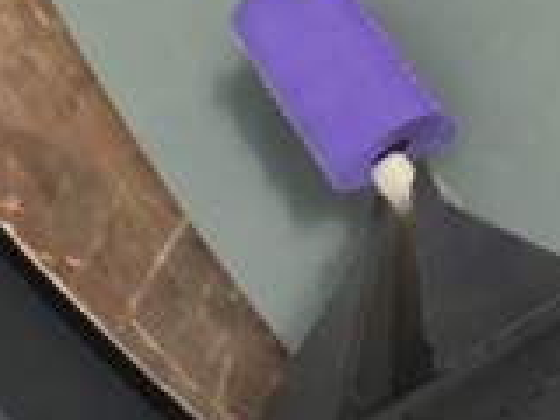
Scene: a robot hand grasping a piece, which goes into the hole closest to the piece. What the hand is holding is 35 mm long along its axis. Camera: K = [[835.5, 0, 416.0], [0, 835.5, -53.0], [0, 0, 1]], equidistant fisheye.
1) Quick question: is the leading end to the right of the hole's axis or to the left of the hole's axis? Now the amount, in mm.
Left, 1.8 mm
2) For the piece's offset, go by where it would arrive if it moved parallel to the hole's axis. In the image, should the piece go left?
No
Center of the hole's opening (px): (390, 153)
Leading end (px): (384, 160)
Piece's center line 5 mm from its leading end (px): (398, 179)
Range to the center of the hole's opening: 17.4 cm
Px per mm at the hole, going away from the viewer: 1.3
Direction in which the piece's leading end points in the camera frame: [-0.56, -0.71, 0.43]
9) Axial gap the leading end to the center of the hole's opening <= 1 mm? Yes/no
Yes
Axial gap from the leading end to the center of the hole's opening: 0.6 mm
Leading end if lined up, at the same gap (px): (392, 155)
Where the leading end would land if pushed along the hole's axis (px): (383, 158)
